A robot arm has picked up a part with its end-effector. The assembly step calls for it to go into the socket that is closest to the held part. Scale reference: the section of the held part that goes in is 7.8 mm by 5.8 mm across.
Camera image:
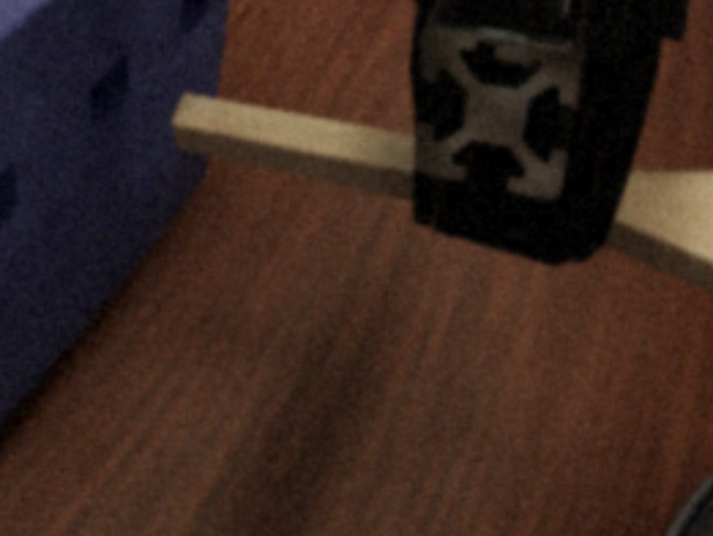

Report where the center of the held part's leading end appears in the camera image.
[176, 119]
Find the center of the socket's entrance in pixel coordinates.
[110, 92]
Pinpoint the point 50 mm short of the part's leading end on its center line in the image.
[485, 175]
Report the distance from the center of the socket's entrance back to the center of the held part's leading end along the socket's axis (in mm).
12.8 mm
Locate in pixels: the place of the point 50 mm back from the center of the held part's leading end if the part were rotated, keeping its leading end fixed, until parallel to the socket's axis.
[465, 241]
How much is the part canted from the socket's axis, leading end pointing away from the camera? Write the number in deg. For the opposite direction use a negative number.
9
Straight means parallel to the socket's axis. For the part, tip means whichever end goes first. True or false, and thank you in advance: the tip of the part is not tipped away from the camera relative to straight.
False
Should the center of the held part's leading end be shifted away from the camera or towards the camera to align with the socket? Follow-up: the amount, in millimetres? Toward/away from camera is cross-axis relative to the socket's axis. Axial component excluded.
Away, 0.1 mm
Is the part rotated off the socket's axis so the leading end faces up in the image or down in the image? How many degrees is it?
Down, 10 degrees
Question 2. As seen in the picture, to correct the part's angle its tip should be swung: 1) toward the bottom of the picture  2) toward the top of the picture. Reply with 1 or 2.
2
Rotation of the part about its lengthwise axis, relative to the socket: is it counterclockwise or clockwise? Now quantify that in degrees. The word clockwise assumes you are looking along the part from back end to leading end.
Counterclockwise, 8 degrees
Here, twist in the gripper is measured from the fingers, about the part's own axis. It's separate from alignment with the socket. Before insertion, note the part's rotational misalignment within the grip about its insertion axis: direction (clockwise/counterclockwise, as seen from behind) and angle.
Counterclockwise, 11°
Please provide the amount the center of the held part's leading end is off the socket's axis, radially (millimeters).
0.1 mm
